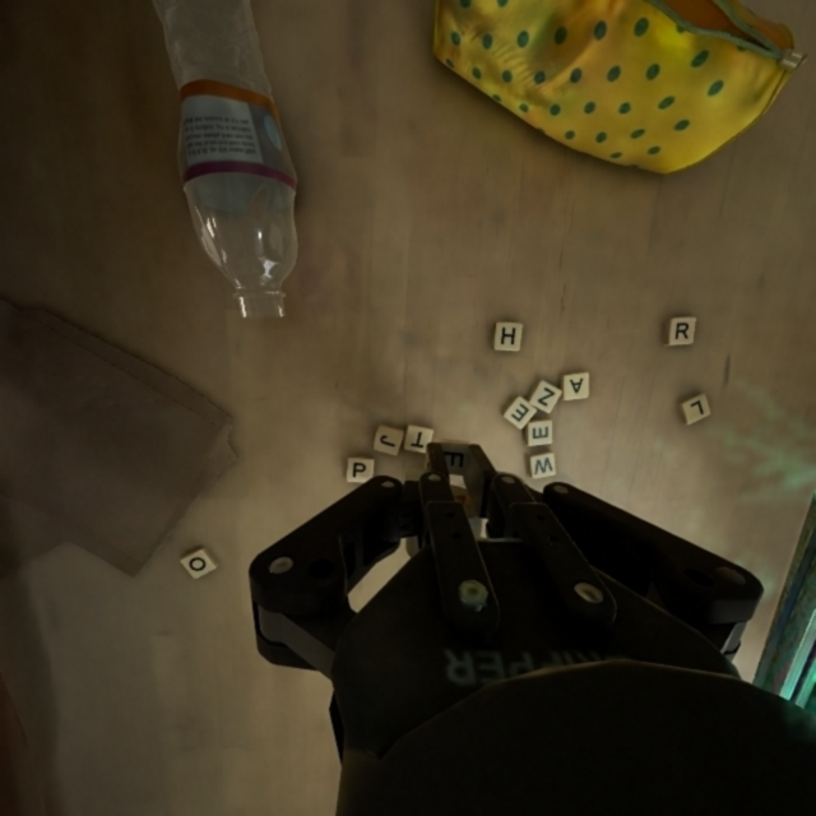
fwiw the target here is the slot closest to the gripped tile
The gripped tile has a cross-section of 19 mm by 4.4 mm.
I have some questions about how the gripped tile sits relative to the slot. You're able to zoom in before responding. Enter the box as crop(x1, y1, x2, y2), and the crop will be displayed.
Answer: crop(370, 410, 500, 540)
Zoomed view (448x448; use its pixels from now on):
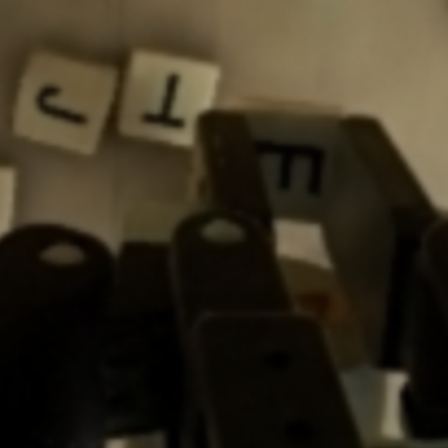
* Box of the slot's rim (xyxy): [180, 290, 344, 322]
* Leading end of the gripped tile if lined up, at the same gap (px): (266, 224)

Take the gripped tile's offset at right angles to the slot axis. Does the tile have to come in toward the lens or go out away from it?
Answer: in

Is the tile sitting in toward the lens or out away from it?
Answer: out

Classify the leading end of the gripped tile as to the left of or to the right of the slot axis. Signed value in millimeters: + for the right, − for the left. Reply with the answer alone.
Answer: +1.6

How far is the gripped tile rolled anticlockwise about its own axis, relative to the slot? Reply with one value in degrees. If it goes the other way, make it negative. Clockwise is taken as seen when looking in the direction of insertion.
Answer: -12

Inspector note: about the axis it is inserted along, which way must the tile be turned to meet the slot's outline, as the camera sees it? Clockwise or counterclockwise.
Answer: counterclockwise
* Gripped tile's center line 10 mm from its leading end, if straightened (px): (282, 156)
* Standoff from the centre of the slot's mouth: 13.8 mm

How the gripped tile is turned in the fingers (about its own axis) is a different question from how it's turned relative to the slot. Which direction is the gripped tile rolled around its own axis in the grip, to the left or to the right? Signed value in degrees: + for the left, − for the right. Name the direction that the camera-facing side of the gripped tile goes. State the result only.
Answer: +9
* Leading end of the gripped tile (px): (277, 216)
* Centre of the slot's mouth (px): (260, 306)
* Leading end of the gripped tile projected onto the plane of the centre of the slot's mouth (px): (271, 297)

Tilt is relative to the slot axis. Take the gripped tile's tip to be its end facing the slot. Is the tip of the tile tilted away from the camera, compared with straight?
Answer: Yes

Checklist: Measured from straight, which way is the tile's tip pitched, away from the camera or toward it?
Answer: The tip is pitched 4° away from the camera.
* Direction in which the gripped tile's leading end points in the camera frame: [-0.05, 0.96, 0.27]
